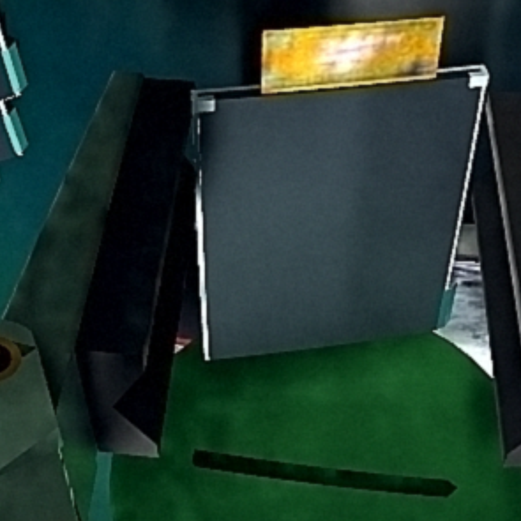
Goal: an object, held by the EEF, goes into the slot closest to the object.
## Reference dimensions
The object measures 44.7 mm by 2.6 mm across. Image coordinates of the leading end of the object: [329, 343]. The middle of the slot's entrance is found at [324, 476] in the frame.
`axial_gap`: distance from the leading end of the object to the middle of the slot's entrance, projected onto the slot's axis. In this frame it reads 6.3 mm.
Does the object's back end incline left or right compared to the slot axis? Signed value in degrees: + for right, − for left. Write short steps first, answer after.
Leading end at [329, 343]
50 mm back along its center line: [342, 139]
If it were straight, that would be at [338, 168]
The difference has a component of 2.8 px right
At about 6.93 px/mm, that's 2.8 / 6.93 = 0.4 mm
Its back end leans asin(0.4 / 50) = 0° that way
Answer: 0
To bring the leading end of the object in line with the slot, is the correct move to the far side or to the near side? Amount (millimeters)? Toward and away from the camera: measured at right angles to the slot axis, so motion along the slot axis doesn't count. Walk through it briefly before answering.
Leading end at [329, 343], slot at [324, 476]
Gap along the axis ≈ 6.3 mm
Pushed straight in, it lands at [328, 360]
Its miss has a component of 115.9 px to the far side
Scale that way ≈ 4.91 px/mm
Offset = 115.9 / 4.91 = 23.6 mm
Answer: 23.6 mm to the near side
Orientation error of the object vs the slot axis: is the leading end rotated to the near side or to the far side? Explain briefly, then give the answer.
Leading end at [329, 343]
50 mm back along its center line: [342, 139]
If it were straight, that would be at [338, 168]
The difference has a component of 30.3 px to the far side
At about 5.22 px/mm, that's 30.3 / 5.22 = 5.8 mm
Its back end leans asin(5.8 / 50) = 7° that way, so its leading end points to the near side
Answer: Near side
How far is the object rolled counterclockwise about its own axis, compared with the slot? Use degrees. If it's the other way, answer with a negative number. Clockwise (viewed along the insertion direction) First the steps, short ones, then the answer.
Across its leading end, its midline runs from [204, 358] to [449, 325]
Matched to the slot, that would run from [206, 327] to [454, 356]
So it's rolled about 19° counterclockwise
Answer: +19
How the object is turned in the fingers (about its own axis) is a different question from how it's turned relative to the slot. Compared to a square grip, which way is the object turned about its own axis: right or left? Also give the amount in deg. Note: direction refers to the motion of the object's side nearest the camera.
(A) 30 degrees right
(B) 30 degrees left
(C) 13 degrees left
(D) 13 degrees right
D
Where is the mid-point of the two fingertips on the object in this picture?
[338, 137]
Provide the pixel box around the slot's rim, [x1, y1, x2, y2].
[192, 451, 457, 496]
